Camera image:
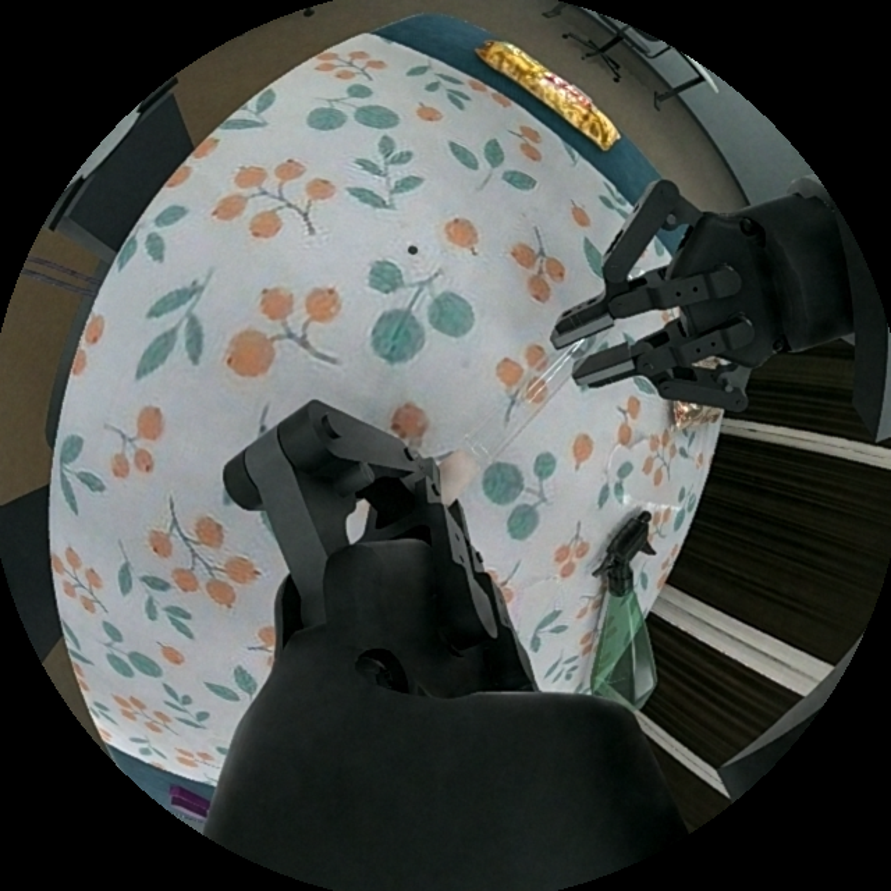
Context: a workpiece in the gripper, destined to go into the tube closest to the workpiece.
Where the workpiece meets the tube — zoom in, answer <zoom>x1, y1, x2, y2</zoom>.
<zoom>400, 410, 540, 550</zoom>
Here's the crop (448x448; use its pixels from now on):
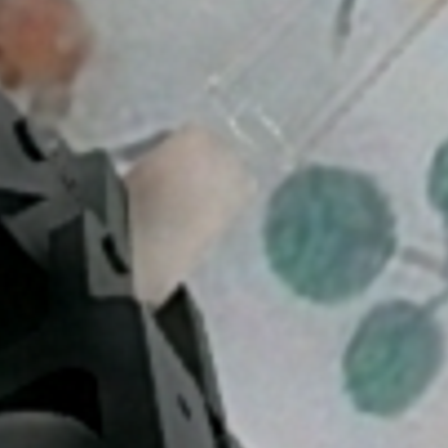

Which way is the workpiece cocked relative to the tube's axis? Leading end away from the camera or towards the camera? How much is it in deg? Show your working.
If it were straight, the workpiece would be seen about 79° from end-on
It's seen about 72° from end-on
Its back end leans 79 - 72 = 7° towards the camera, so its leading end points away from the camera
Answer: Away, 7 degrees

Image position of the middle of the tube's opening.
(248, 127)

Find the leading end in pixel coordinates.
(221, 157)

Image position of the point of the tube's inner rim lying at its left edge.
(209, 89)

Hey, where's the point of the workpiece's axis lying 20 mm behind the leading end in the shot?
(133, 244)

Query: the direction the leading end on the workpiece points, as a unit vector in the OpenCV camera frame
[0.70, -0.66, 0.28]

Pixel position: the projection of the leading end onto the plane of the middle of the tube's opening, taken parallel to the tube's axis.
(246, 131)
